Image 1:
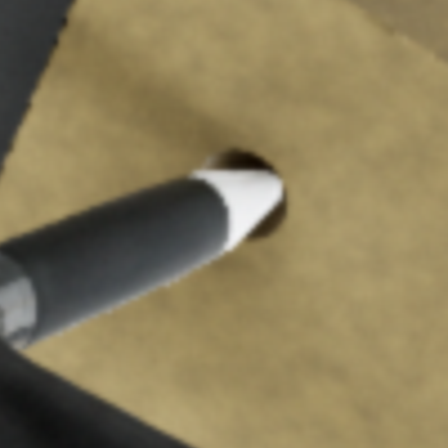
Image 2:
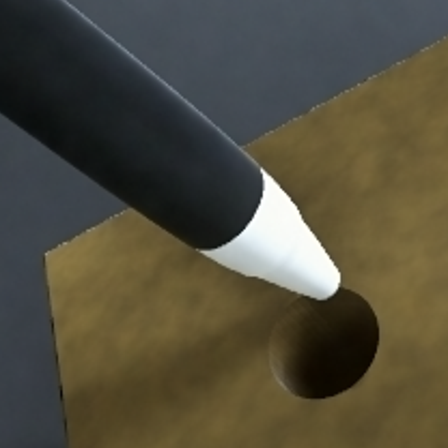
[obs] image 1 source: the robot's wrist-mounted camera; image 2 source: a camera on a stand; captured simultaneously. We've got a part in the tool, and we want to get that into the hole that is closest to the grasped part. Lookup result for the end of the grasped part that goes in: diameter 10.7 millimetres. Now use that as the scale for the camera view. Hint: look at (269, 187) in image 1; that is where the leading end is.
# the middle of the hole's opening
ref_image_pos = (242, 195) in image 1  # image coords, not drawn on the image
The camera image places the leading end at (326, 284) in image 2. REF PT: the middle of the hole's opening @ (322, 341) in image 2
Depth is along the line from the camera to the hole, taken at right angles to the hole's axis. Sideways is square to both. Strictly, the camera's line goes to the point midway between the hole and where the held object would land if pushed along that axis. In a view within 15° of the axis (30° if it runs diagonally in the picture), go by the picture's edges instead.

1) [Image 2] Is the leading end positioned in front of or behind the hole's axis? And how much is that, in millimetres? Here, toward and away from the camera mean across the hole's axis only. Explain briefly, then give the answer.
Image 2: leading end at (326, 284), hole at (322, 341)
Image 1: leading end at (269, 187), hole at (242, 195)
Let g be the gap along the axis, d the offset away from image 2's camera, and s the offset to the right in image 2
s ≈ 4.4 mm
In image 2 it looks 4.1 mm out along the axis: 0.54 g + 0.84 d - 0.03 s = 4.1
In image 1 it looks -3.2 mm out along the axis: 0.57 g - 0.69 d - 0.44 s = -3.2
Solving: g = 2.2 mm, d = 3.6 mm
So: 3.6 mm behind
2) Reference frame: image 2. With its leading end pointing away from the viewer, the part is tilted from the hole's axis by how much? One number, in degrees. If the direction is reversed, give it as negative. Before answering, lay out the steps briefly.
If it were straight, the part would be seen about 35° from end-on
It's seen about 44° from end-on
Its back end leans 44 - 35 = 9° away from the viewer, so its leading end points toward the viewer
So: -9
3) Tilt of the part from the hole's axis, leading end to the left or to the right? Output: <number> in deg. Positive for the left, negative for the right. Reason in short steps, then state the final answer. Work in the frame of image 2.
Leading end at (326, 284)
30 mm back along its center line: (142, 141)
If it were straight, that would be at (199, 132)
The difference has a component of 48.1 px to the left
At about 11.24 px/mm, that's 48.1 / 11.24 = 4.3 mm
Its back end leans asin(4.3 / 30) = 8° that way, so its leading end points to the right
So: -8
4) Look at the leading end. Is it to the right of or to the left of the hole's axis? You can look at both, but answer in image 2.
right
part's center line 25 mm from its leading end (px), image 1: (162, 232)
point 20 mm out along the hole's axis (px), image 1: (174, 262)
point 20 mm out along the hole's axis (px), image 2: (242, 255)
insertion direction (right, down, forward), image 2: [0.41, 0.57, 0.71]
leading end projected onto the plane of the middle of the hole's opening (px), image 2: (333, 293)
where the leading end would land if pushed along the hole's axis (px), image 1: (276, 180)
